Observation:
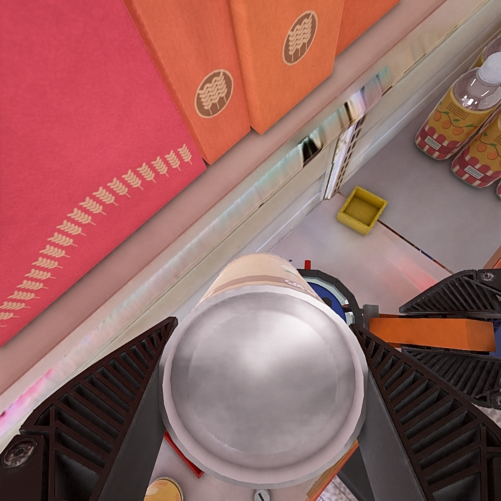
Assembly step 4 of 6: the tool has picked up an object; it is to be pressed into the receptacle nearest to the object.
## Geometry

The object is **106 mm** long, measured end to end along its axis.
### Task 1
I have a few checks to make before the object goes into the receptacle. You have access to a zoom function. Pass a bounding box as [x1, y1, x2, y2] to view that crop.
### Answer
[120, 150, 430, 460]
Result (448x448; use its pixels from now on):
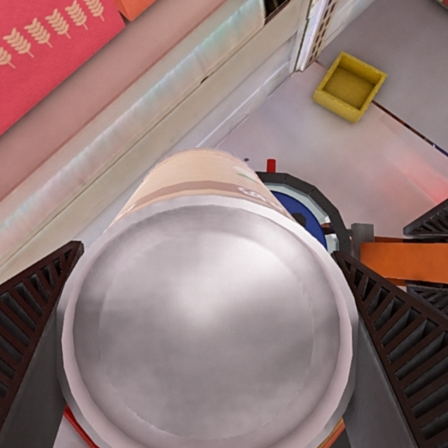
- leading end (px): (201, 214)
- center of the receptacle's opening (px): (268, 250)
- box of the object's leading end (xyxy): [133, 147, 269, 280]
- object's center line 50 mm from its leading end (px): (202, 252)
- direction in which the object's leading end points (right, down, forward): [0.02, -0.09, 1.00]

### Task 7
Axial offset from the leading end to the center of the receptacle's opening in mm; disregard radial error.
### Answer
Unclear when looking along the axis: roughly 20 to 43 mm. A side view would settle it.
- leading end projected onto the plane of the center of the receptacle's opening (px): (206, 219)
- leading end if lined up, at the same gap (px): (271, 249)

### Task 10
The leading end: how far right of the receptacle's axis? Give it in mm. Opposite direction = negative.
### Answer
-30.2

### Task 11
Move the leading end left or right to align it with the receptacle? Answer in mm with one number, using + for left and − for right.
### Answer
-30.2

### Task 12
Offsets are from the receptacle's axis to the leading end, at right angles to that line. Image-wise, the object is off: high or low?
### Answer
High

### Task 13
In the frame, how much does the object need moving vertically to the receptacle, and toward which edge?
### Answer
15.2 mm, toward the bottom edge

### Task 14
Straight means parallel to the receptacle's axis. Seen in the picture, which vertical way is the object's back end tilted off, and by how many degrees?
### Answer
Down, 20°

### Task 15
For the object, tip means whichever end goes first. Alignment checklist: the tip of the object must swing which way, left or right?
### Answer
right

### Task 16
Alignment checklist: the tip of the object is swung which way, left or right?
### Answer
left
